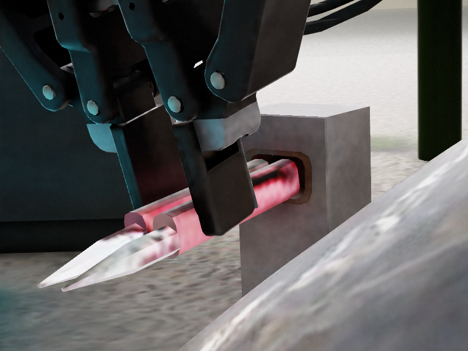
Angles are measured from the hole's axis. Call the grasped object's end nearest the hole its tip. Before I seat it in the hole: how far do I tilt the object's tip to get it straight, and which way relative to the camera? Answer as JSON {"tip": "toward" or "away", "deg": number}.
{"tip": "away", "deg": 5}
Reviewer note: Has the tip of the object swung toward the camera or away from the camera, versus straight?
The tip has swung 5° toward the camera.
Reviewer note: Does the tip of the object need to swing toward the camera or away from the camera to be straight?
The tip needs to swing 5° away from the camera.
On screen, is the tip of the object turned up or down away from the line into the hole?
up
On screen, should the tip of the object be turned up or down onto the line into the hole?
down
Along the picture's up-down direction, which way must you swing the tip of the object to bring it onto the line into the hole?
Downward
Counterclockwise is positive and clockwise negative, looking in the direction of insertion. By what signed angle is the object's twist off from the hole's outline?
+5°
